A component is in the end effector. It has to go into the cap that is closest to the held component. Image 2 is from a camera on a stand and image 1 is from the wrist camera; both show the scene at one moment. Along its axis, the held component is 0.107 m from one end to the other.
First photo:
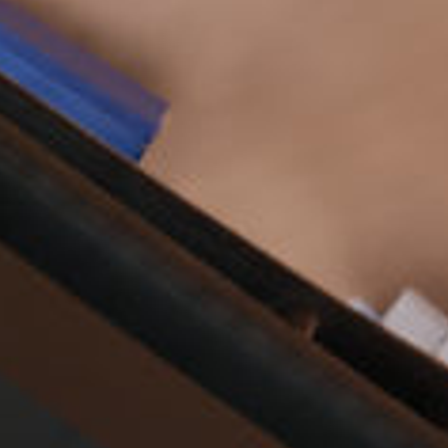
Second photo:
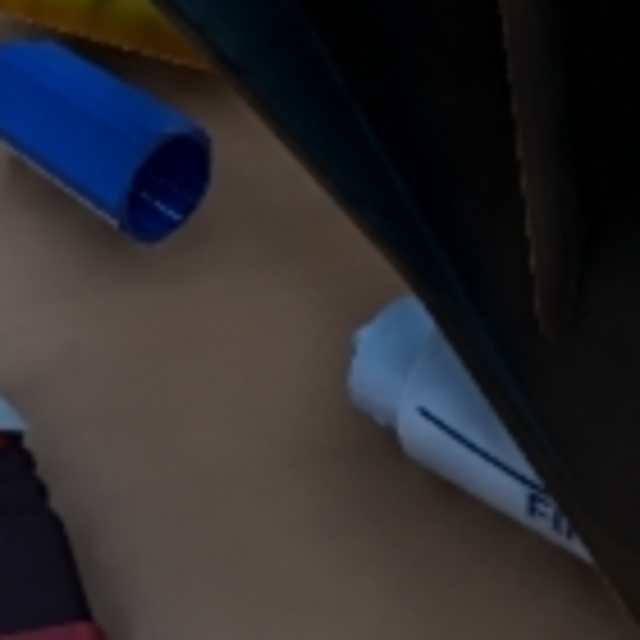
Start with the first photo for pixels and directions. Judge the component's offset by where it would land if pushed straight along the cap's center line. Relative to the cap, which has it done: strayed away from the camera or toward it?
away
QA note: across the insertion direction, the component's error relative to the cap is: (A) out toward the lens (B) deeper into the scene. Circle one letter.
B
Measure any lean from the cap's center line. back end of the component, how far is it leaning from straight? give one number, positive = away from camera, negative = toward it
-8°
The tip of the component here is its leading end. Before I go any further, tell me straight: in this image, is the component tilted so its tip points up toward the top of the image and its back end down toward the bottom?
Yes
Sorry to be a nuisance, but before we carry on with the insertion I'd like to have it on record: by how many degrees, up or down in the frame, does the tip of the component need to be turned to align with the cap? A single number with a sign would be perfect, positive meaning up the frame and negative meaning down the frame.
-6°
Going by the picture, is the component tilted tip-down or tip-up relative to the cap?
tip-up
